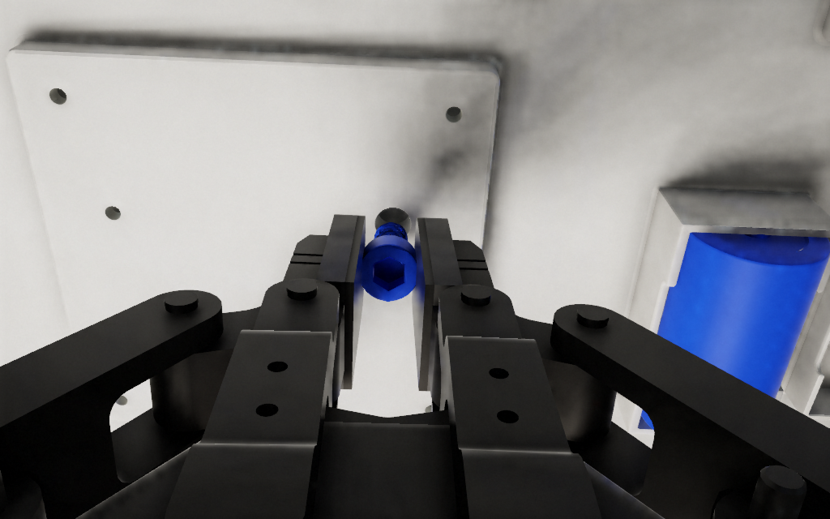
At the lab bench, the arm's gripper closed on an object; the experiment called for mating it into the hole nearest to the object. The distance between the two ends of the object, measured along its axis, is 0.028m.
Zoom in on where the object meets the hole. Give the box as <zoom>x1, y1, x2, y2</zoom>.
<zoom>300, 190, 460, 350</zoom>
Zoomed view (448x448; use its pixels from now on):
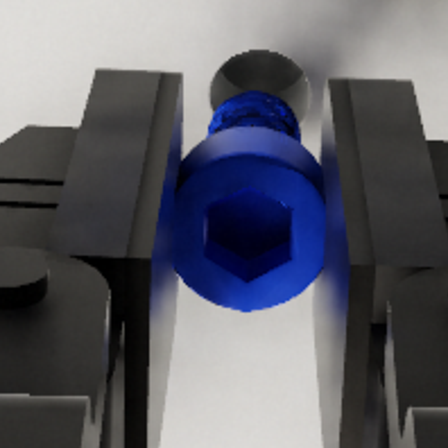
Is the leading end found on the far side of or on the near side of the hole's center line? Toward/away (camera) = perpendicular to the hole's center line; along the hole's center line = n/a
far side
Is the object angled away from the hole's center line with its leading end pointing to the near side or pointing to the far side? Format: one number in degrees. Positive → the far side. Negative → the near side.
13
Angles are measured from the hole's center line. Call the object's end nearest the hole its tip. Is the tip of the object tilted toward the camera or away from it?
away
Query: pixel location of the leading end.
[254, 134]
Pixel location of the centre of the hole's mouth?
[260, 96]
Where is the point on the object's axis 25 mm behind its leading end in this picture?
[248, 221]
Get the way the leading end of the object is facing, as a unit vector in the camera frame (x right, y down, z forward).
[-0.01, -0.30, 0.95]
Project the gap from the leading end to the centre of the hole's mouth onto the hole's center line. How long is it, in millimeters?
3.1 mm
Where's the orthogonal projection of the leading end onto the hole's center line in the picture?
[259, 112]
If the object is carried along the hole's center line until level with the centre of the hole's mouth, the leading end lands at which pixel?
[255, 117]
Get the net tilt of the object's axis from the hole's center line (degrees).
13 degrees
